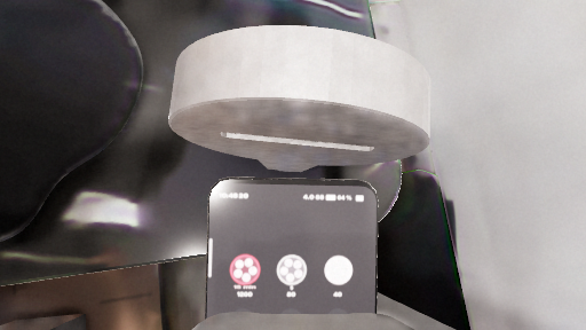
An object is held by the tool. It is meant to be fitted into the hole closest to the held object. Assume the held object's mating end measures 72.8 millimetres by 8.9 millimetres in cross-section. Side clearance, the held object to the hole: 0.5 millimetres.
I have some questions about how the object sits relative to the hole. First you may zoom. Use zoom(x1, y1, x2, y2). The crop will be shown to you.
zoom(150, 0, 480, 330)
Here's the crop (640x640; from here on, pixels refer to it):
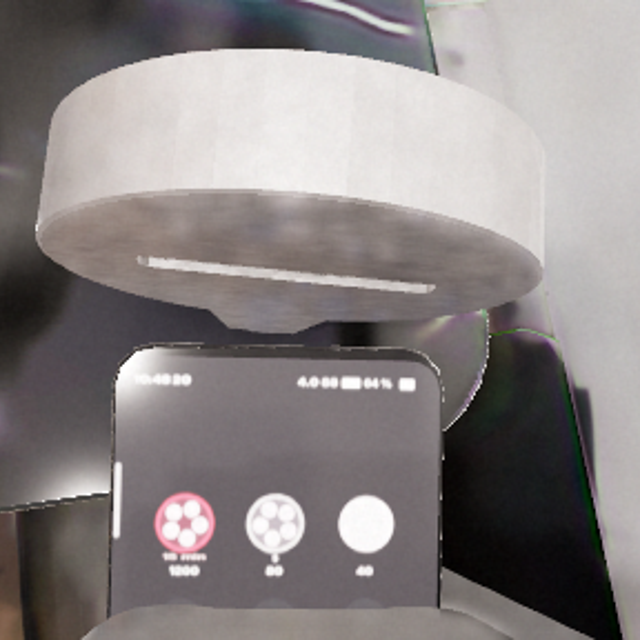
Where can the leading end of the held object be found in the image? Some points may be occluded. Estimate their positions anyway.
(281, 344)
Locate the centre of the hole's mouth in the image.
(287, 275)
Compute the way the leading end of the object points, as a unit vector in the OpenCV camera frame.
[0.02, -1.00, 0.04]
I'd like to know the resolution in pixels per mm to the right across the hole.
4.0
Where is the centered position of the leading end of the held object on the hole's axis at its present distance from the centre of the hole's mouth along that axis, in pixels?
(281, 355)
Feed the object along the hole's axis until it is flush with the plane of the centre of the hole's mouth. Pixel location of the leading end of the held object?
(288, 258)
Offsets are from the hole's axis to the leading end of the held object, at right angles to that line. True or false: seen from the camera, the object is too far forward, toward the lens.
True
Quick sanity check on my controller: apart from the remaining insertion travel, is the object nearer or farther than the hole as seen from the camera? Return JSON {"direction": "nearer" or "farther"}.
{"direction": "nearer"}
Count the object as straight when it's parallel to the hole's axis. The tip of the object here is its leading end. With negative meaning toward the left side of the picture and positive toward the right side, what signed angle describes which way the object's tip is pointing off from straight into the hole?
-3°
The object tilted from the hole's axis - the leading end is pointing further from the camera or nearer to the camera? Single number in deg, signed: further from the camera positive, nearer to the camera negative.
-8
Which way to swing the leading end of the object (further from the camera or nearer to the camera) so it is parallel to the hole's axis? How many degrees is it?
further, 8 deg
